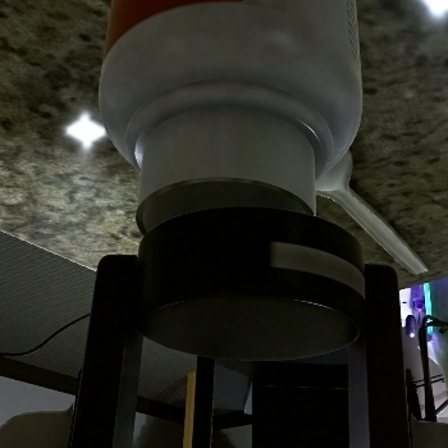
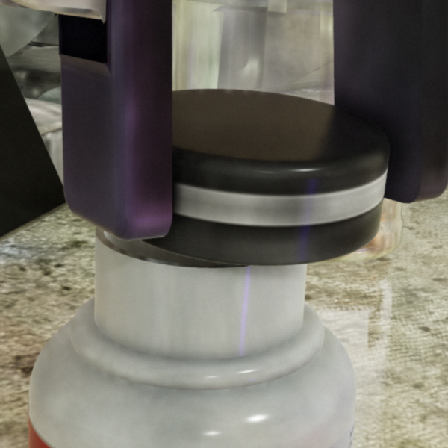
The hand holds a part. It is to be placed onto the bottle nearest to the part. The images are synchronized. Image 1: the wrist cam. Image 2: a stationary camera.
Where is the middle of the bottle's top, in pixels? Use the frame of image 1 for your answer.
[226, 225]
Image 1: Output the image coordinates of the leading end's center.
[251, 255]
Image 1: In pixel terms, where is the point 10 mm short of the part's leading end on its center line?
[249, 308]
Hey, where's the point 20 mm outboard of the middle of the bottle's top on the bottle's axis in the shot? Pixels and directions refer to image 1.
[221, 333]
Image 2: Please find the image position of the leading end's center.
[246, 213]
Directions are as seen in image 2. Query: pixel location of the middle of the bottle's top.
[204, 230]
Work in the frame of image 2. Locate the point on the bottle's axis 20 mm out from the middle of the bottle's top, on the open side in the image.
[208, 100]
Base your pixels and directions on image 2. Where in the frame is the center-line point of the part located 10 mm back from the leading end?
[251, 149]
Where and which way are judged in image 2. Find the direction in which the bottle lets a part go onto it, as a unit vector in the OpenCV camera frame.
[-0.09, 0.95, 0.30]
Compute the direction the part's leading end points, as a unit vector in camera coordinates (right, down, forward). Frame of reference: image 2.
[-0.12, 0.93, 0.34]
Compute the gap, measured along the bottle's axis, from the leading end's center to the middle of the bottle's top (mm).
3.5
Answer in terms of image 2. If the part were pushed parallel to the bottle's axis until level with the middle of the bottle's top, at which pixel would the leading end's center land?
[245, 235]
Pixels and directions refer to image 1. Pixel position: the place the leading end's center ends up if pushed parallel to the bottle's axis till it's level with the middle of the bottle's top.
[251, 238]
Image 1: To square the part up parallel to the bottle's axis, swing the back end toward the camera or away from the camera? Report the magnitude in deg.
3° toward
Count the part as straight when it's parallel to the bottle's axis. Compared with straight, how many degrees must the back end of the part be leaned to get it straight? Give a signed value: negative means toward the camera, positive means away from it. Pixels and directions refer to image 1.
-3°
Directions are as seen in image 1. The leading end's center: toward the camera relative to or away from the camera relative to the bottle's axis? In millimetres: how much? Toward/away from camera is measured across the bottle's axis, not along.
4.5 mm away
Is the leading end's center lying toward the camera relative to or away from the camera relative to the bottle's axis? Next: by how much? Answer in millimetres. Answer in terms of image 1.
4.5 mm away
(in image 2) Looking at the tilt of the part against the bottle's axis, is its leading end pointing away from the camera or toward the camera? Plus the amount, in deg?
3° away
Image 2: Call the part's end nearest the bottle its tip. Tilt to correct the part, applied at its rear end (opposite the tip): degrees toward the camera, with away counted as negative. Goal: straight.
-3°
